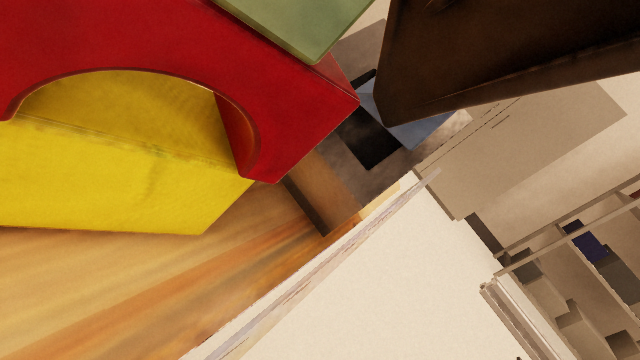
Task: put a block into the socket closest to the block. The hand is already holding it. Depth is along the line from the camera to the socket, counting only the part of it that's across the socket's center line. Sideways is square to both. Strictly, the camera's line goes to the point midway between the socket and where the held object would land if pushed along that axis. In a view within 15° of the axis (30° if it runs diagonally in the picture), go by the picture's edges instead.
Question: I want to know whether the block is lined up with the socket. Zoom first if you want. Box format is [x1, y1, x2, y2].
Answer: [300, 0, 580, 280]
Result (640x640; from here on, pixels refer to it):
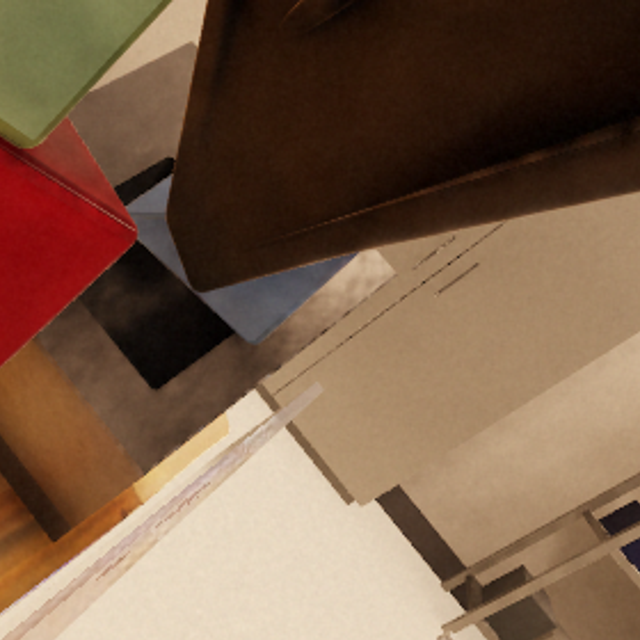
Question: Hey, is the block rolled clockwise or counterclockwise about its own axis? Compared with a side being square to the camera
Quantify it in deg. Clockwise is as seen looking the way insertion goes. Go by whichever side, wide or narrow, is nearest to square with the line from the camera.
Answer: Clockwise, 8°
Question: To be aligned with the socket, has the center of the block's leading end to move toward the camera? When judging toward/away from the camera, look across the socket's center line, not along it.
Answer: Yes
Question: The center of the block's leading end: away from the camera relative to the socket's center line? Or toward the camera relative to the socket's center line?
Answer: Away
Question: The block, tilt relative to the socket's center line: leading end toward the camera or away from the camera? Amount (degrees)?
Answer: Toward, 8°
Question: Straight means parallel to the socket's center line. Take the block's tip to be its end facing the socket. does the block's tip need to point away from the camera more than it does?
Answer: yes
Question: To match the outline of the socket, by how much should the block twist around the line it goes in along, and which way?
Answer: Clockwise, 6°.
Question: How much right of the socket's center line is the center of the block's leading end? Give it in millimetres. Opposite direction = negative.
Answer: +5.9
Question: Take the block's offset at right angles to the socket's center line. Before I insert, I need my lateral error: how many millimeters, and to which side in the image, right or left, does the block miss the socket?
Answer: 5.9 mm, right
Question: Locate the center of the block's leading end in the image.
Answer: [233, 239]
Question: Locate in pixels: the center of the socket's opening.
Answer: [163, 265]
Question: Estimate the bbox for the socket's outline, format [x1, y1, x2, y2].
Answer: [28, 154, 288, 392]
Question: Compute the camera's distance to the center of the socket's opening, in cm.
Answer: 12.4 cm
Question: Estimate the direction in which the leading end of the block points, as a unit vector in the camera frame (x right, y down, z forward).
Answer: [-0.30, 0.45, 0.84]
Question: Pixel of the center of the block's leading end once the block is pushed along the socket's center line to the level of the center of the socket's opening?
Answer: [224, 249]
